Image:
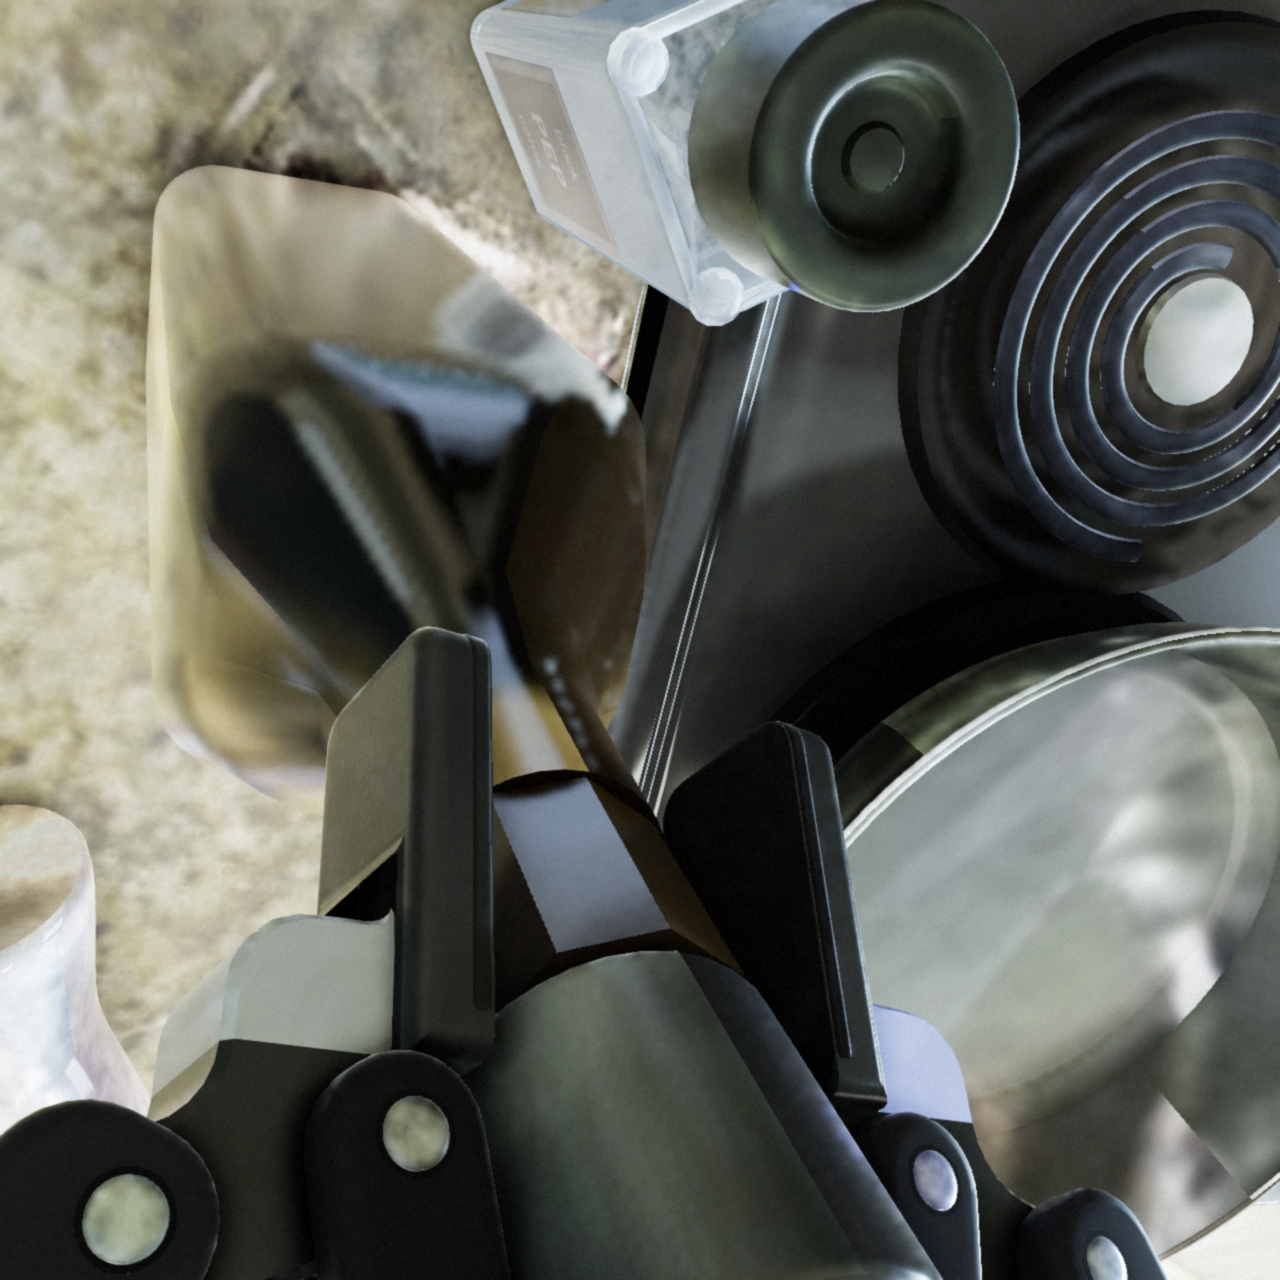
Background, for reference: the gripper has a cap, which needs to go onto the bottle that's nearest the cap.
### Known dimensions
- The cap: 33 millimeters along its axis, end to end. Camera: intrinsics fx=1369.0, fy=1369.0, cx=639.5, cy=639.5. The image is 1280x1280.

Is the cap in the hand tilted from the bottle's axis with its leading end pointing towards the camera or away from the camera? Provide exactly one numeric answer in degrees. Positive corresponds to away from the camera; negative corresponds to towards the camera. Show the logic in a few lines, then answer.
If it were straight, the cap would be seen about 46° from end-on
It's seen about 50° from end-on
Its rear end leans 50 - 46 = 4° away from the camera, so its leading end points towards the camera
Answer: -4
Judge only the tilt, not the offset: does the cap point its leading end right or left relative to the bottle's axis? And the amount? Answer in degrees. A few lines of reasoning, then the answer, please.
Leading end at (603, 1087)
10 mm back along its center line: (645, 1179)
If it were straight, that would be at (640, 1176)
The difference has a component of 3.3 px right
At about 12.92 px/mm, that's 3.3 / 12.92 = 0.3 mm
Its rear end leans asin(0.3 / 10) = 2° that way, so its leading end points left
Answer: left, 2°
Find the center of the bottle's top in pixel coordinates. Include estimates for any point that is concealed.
(616, 1050)
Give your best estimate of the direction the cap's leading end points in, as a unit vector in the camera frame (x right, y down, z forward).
[-0.35, -0.45, 0.82]
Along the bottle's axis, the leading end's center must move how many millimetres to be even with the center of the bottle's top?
3.1 mm
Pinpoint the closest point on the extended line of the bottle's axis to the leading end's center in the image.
(627, 1075)
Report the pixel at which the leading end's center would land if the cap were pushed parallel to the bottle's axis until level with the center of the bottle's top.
(592, 1062)
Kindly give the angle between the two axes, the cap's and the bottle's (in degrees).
3°
